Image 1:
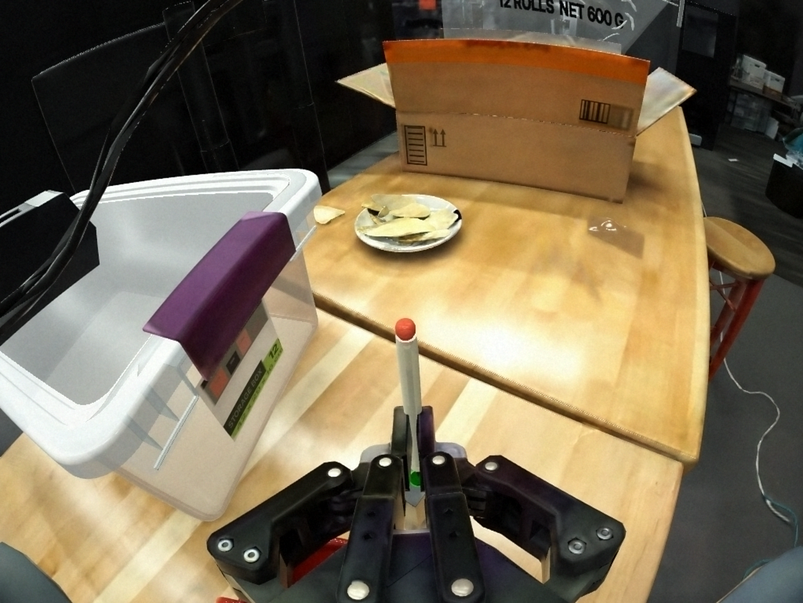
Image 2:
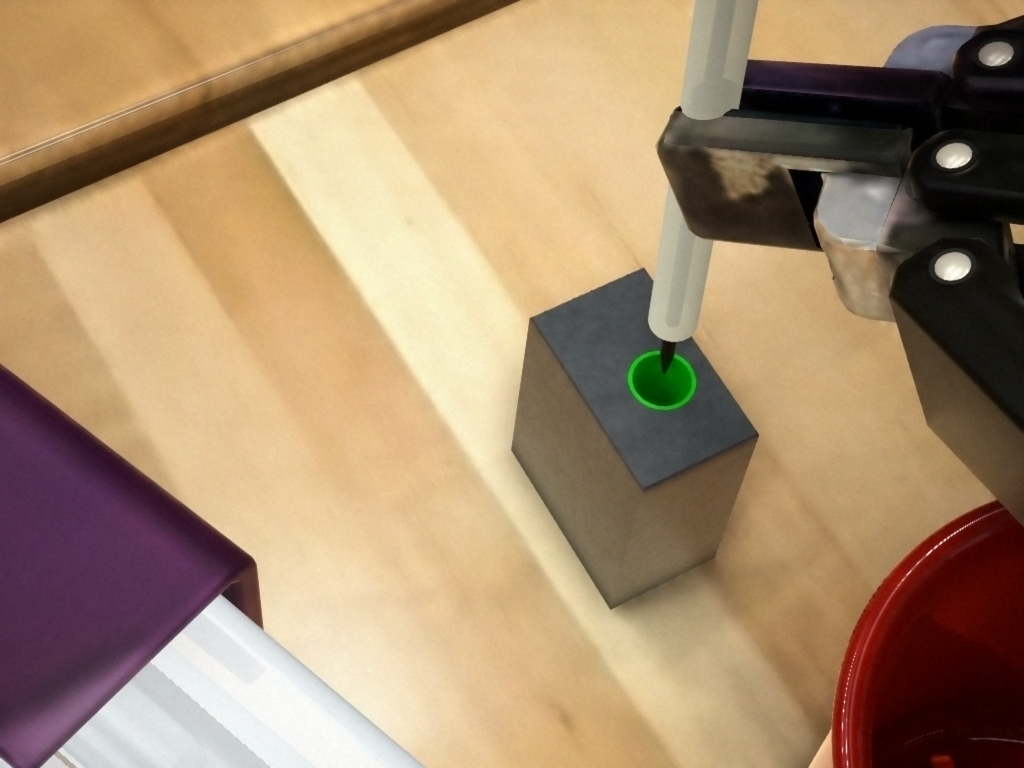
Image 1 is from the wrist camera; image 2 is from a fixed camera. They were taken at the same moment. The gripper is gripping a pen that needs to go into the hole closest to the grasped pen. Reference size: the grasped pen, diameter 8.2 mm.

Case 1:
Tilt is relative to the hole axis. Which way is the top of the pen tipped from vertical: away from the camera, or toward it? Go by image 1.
away

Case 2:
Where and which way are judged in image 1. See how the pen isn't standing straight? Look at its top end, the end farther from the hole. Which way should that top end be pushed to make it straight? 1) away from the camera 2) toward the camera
2
